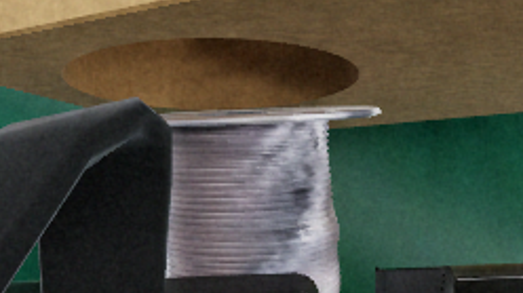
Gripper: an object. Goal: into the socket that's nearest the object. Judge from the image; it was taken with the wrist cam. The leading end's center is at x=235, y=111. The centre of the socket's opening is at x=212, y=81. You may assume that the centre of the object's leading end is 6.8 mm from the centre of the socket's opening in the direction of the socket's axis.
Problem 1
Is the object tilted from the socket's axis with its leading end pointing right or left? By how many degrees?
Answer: 2 deg left

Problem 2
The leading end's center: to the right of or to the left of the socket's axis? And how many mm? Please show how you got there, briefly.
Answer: Leading end at x=235, y=111, socket at x=212, y=81
Gap along the axis ≈ 6.8 mm
Pushed straight in, it lands at x=235, y=82
Its miss has a component of 23.4 px right
Scale that way ≈ 4.31 px/mm
Offset = 23.4 / 4.31 = 5.4 mm
Answer: 5.4 mm right

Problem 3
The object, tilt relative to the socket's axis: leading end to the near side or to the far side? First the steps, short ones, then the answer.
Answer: If it were straight, the object would be seen about 79° from end-on
It's seen about 91° from end-on
Its back end leans 91 - 79 = 12° to the far side, so its leading end points to the near side
Answer: Near side

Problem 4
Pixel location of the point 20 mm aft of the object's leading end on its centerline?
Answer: x=239, y=196

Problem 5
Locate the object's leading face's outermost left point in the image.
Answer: x=90, y=116

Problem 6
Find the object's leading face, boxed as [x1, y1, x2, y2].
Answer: [89, 106, 380, 118]

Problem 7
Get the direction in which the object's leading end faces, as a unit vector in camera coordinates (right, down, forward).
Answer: [-0.03, -0.97, -0.24]
